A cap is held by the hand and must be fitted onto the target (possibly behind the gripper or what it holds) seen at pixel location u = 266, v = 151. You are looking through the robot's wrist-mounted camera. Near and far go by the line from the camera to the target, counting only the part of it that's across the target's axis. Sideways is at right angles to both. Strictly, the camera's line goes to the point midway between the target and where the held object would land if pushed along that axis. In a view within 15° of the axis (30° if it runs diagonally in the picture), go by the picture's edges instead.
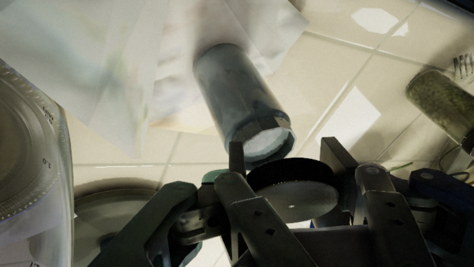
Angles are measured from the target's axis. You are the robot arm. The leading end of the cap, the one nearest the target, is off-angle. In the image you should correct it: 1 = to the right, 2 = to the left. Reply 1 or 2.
2
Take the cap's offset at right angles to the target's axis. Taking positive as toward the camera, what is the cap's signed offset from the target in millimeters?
+10.7 mm
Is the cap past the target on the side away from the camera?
No
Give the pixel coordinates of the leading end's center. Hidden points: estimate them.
(287, 182)
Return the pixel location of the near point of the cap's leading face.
(276, 159)
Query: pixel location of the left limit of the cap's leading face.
(244, 191)
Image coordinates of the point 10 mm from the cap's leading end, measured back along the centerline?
(290, 201)
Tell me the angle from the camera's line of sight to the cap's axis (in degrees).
62 degrees
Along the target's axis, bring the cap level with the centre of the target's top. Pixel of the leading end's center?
(264, 140)
